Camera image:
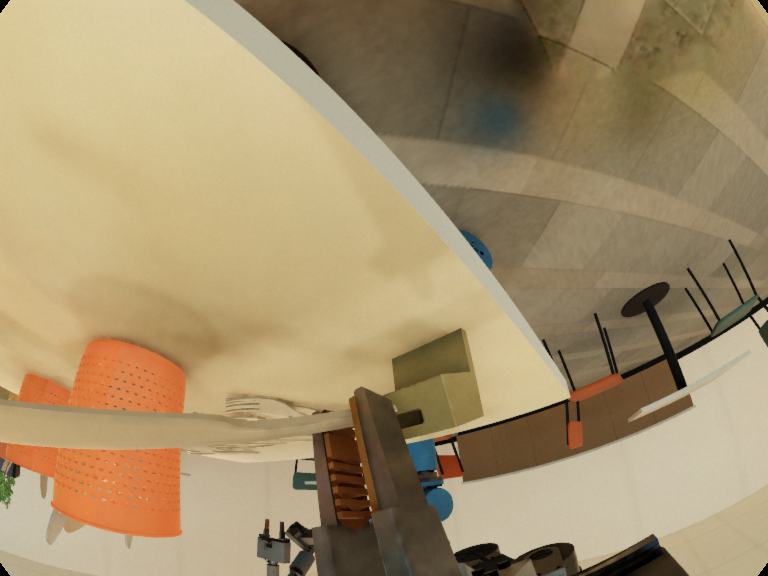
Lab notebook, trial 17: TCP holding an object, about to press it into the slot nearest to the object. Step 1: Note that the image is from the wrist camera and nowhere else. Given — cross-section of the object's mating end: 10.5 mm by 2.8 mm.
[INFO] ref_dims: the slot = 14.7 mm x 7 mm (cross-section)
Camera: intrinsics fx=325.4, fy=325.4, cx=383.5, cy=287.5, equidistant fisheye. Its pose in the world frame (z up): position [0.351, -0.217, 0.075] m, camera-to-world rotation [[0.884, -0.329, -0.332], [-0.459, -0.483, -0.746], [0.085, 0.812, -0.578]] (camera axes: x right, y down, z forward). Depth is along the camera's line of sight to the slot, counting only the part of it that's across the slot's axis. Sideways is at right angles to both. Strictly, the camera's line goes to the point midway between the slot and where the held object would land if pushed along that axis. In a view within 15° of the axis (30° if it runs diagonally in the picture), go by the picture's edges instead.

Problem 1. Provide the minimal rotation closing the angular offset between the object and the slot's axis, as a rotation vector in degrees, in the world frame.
[-1, -3, 11]
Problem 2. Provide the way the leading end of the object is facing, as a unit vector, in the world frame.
[0.06, -0.96, -0.26]
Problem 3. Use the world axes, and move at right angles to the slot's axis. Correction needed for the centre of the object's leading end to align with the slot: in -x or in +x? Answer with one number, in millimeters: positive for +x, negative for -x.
0.0
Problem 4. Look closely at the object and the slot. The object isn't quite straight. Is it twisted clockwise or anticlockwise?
anticlockwise
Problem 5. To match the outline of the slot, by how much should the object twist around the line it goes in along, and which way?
Clockwise, 18.2°.
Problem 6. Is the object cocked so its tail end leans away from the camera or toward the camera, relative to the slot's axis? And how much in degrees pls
toward, 11.5°
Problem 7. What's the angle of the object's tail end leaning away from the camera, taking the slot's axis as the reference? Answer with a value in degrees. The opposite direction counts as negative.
-11.5
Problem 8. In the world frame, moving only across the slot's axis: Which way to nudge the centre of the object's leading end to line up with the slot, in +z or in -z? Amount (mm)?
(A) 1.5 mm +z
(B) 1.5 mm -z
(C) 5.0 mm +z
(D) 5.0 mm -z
C
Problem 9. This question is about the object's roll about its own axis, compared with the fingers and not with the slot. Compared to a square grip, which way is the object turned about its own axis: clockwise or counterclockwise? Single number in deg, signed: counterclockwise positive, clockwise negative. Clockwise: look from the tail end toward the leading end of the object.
8.0
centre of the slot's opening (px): [408, 419]
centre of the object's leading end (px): [393, 409]
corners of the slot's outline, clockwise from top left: [394, 415], [420, 407], [424, 422], [398, 429]
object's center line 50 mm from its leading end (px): [316, 423]
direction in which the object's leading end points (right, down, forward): [0.47, 0.24, 0.85]
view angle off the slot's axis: 36.3°
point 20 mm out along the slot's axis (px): [379, 425]
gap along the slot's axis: 9.1 mm
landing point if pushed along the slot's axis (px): [406, 407]
